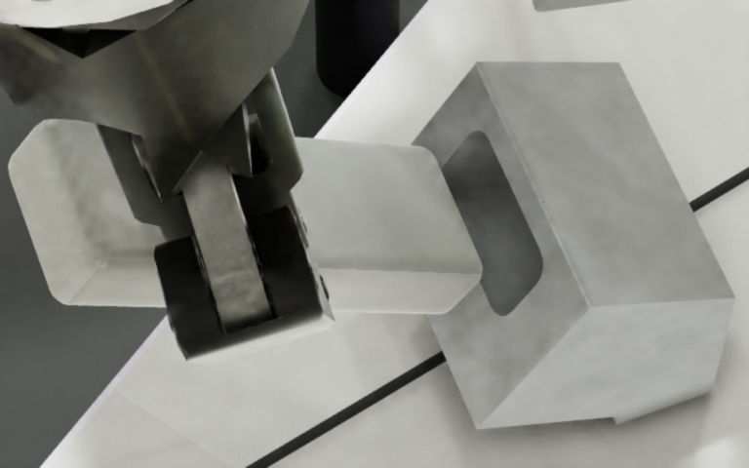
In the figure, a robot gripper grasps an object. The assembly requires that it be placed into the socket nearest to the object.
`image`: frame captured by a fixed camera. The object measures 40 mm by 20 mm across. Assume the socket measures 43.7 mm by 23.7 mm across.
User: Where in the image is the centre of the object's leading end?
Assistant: (442, 230)
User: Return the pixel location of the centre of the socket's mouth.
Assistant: (489, 222)
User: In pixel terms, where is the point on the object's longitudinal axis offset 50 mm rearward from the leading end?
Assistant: (280, 222)
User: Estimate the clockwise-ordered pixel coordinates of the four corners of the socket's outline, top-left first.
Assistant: (480, 120), (549, 270), (499, 325), (433, 177)
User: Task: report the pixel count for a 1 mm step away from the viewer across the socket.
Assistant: 2.6
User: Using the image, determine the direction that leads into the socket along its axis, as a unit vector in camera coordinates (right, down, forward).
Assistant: [0.81, -0.03, 0.59]
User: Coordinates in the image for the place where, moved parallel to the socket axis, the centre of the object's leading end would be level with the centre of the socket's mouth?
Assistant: (477, 229)
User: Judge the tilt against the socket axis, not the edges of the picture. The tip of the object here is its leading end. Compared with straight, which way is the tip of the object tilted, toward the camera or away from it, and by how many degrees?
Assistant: Away from the camera, 5°
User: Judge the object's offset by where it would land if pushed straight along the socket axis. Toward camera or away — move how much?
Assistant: 4.9 mm toward the camera.
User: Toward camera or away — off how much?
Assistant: 4.9 mm away from the camera.
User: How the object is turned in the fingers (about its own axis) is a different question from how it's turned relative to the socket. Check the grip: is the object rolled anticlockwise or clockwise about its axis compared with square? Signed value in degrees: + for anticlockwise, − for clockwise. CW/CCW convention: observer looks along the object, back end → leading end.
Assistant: 7
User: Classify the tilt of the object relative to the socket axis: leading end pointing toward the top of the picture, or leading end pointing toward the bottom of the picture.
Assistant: down
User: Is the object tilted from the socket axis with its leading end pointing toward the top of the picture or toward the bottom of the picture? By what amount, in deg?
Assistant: down, 4 deg
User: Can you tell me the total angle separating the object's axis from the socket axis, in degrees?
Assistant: 6 deg
